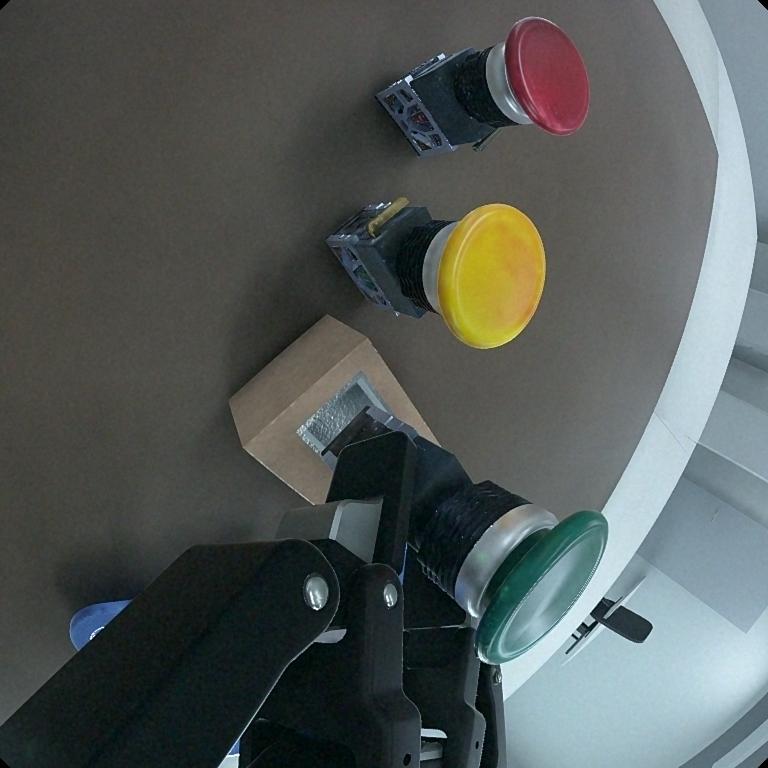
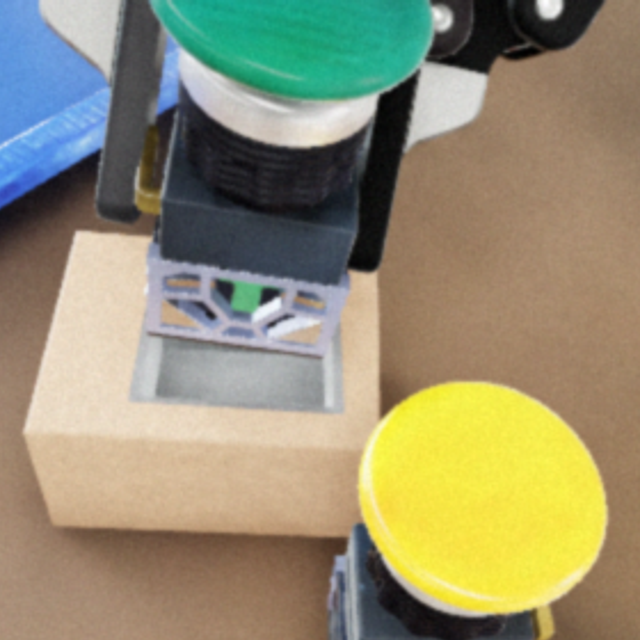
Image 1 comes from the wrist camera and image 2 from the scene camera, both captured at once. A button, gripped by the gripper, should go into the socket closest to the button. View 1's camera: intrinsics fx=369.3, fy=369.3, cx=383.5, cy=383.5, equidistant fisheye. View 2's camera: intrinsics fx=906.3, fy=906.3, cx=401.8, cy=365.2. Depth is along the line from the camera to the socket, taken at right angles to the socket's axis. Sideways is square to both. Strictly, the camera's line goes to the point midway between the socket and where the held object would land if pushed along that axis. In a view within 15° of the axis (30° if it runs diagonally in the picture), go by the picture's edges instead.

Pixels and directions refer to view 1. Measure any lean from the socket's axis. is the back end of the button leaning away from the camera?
no
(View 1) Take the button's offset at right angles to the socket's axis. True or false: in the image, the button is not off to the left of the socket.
False
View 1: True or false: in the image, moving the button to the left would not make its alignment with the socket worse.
False
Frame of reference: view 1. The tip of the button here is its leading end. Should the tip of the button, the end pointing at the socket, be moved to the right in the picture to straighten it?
Yes
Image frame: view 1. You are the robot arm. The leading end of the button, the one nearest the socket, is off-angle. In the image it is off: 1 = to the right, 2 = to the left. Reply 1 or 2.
2
